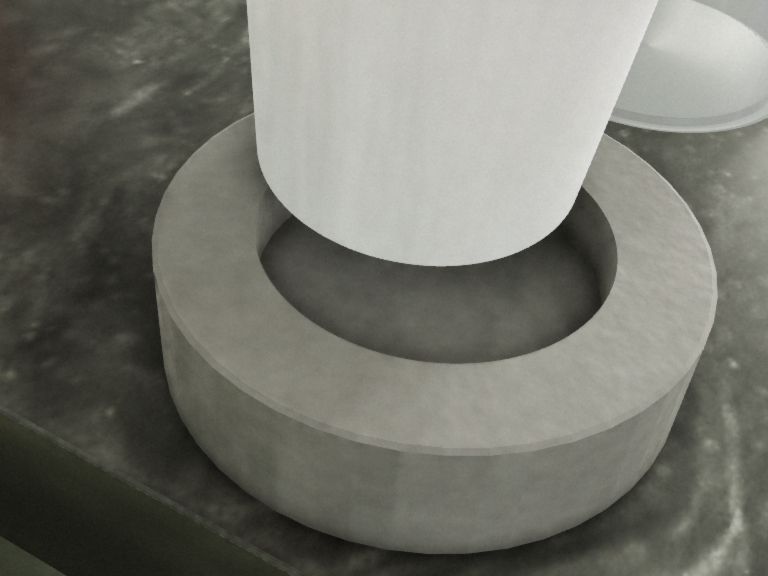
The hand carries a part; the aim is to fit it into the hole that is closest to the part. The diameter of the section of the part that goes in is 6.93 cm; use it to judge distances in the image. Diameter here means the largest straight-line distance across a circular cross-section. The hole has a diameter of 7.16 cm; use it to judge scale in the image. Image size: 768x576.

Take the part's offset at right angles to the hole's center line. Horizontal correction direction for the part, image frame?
right
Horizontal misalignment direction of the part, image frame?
left
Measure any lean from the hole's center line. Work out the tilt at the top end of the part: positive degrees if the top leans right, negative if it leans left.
+2°
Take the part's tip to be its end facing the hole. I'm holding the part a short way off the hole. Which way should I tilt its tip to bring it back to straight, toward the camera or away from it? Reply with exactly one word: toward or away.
toward
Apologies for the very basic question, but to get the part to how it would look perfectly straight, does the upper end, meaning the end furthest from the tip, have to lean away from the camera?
Yes
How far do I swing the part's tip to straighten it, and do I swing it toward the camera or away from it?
3°, toward the camera
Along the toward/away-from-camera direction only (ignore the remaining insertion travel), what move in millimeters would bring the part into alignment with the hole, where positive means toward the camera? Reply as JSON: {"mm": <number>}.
{"mm": 19.6}
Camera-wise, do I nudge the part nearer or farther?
nearer
